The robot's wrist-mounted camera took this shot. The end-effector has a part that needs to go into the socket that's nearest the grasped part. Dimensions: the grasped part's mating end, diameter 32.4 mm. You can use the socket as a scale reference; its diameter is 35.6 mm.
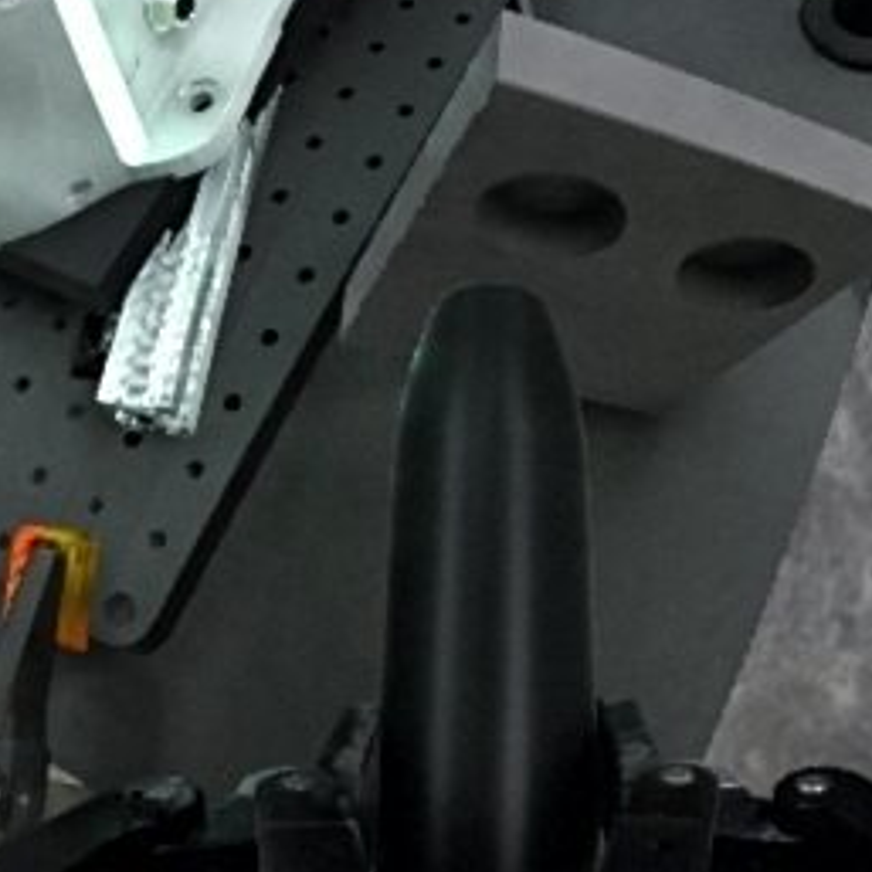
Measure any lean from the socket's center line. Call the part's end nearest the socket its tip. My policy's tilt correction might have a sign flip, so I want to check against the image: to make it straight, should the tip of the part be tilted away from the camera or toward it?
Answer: The tip should be tilted toward the camera.
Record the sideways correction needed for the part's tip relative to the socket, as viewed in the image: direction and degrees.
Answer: Right, 3°
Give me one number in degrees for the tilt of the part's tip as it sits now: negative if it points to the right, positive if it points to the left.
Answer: +3°
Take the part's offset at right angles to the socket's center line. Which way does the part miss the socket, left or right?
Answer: left
